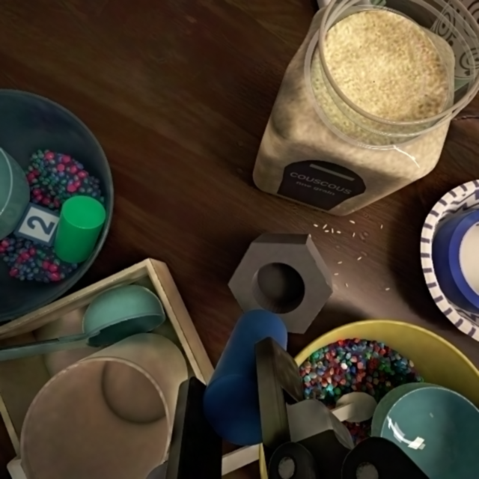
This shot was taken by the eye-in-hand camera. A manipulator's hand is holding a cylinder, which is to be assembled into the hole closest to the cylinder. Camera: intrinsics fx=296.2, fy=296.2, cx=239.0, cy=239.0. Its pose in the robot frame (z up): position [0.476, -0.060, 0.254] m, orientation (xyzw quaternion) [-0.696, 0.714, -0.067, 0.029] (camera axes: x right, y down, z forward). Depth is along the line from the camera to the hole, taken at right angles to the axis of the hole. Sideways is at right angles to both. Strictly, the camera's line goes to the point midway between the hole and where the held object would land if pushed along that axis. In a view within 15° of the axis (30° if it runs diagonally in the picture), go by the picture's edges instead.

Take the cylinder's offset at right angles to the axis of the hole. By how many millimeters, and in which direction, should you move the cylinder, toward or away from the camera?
17 mm toward the camera
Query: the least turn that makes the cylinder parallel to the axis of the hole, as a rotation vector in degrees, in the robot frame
[-3, 1, -1]
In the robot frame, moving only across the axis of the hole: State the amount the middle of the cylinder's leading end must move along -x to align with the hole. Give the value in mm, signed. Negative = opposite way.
-15
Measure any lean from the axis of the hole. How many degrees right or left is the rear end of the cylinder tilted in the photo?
4° right.
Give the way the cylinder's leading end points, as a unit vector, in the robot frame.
[0.30, -0.26, -0.92]
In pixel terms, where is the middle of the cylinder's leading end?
(260, 333)
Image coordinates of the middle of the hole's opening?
(277, 288)
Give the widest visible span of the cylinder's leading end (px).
53
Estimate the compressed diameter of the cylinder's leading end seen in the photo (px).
47
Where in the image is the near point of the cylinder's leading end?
(270, 310)
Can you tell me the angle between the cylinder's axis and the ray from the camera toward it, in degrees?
29
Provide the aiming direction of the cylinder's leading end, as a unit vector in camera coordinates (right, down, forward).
[0.20, -0.18, 0.96]
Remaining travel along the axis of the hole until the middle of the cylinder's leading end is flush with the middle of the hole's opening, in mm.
30 mm
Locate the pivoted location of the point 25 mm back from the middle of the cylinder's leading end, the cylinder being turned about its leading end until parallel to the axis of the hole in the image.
(250, 357)
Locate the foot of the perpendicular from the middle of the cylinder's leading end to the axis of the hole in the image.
(269, 306)
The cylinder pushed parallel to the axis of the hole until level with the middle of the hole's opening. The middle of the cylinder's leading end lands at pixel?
(269, 312)
